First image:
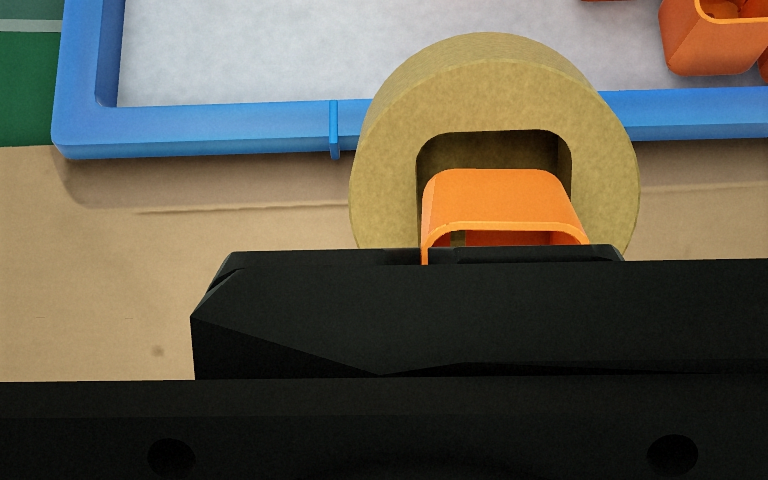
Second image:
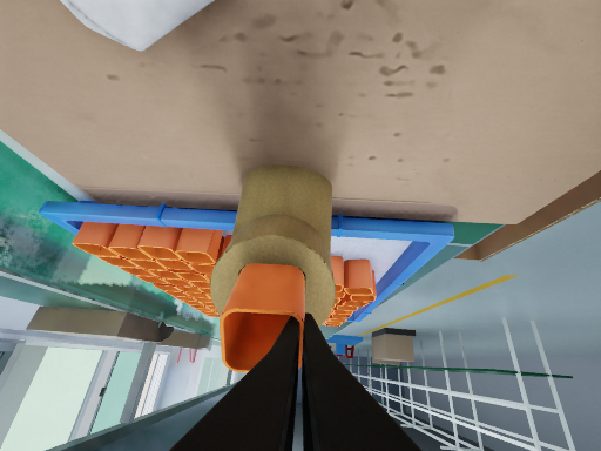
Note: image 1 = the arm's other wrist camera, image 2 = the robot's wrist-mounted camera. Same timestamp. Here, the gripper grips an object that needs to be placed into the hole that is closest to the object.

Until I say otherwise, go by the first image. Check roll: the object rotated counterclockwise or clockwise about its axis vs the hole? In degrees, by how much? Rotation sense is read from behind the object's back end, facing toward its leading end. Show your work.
Across its leading end, its midline runs from (422, 232) to (560, 233)
Matched to the hole, that would run from (422, 234) to (560, 230)
So it's rolled about 2° clockwise
Answer: clockwise, 2 deg
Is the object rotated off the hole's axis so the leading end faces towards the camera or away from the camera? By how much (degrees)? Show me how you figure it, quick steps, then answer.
Leading end at (491, 232)
10 mm back along its center line: (494, 249)
If it were straight, that would be at (495, 250)
The difference has a component of 0.7 px towards the camera
At about 4.22 px/mm, that's 0.7 / 4.22 = 0.2 mm
Its back end leans asin(0.2 / 10) = 1° that way, so its leading end points away from the camera
Answer: away, 1 deg
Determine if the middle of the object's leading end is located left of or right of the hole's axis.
left
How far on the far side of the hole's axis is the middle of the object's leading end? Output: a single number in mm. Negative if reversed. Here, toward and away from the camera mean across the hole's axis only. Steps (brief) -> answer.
The first image: leading end at (491, 232), hole at (493, 205)
The second image: leading end at (272, 290), hole at (272, 294)
Let g be the gap along the axis, d the offset away from the first image's camera, and s the offset to the right in the first image
s ≈ -1.6 mm
In the first image it looks 6.1 mm out along the axis: 0.36 g + 0.93 d + 0.01 s = 6.1
In the second image it looks -1.9 mm out along the axis: 0.58 g - 0.76 d + 0.3 s = -1.9
Solving: g = 4.1 mm, d = 5.0 mm
Answer: 5.0
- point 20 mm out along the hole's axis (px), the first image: (500, 238)
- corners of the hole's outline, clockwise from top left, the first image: (414, 133), (573, 127), (567, 272), (419, 276)
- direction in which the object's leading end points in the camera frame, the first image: [0.05, -0.38, 0.93]
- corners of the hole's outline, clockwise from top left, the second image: (237, 263), (306, 265), (304, 322), (241, 320)
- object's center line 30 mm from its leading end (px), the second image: (263, 334)
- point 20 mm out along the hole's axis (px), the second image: (267, 319)
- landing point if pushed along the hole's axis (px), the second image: (273, 285)
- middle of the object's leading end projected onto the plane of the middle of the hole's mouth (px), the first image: (490, 225)
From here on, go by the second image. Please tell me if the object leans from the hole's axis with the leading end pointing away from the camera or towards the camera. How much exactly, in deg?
towards, 1 deg
